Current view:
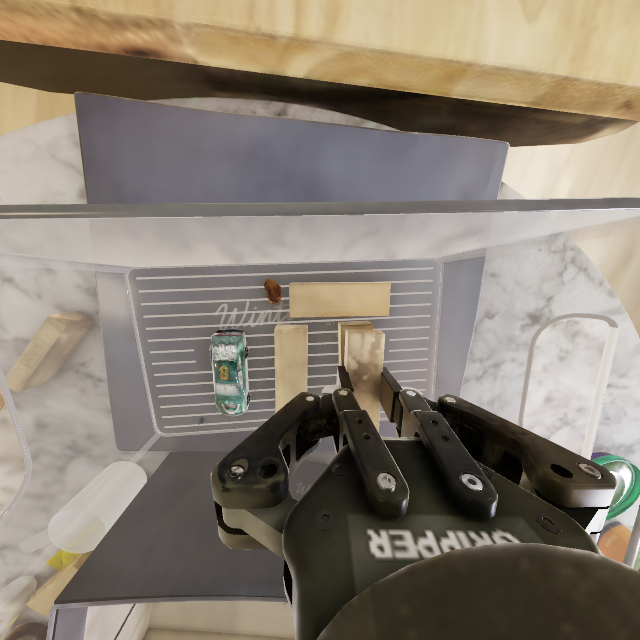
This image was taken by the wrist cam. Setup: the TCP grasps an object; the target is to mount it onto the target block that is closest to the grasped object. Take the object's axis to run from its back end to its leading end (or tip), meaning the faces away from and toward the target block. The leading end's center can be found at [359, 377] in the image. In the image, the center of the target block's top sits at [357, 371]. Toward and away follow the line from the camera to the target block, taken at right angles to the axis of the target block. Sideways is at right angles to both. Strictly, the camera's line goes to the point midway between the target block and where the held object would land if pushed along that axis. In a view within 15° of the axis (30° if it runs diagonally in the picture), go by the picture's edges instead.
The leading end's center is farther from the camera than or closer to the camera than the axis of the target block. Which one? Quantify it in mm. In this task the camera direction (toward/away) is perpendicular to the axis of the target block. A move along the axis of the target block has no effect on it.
farther, 2.4 mm

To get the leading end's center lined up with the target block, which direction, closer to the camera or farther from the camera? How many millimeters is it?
closer, 2.4 mm

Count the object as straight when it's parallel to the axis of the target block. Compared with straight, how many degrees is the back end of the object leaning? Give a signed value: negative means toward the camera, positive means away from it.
-4°

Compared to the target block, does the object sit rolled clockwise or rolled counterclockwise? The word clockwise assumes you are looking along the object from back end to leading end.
clockwise

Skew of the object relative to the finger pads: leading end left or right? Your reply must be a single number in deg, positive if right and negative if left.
0
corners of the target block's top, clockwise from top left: [340, 325], [373, 323], [372, 413], [341, 415]
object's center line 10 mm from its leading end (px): [362, 383]
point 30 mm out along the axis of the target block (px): [367, 390]
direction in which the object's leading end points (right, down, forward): [-0.02, -0.13, 0.99]
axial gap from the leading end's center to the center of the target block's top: 6.4 mm
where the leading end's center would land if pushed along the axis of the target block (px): [357, 374]
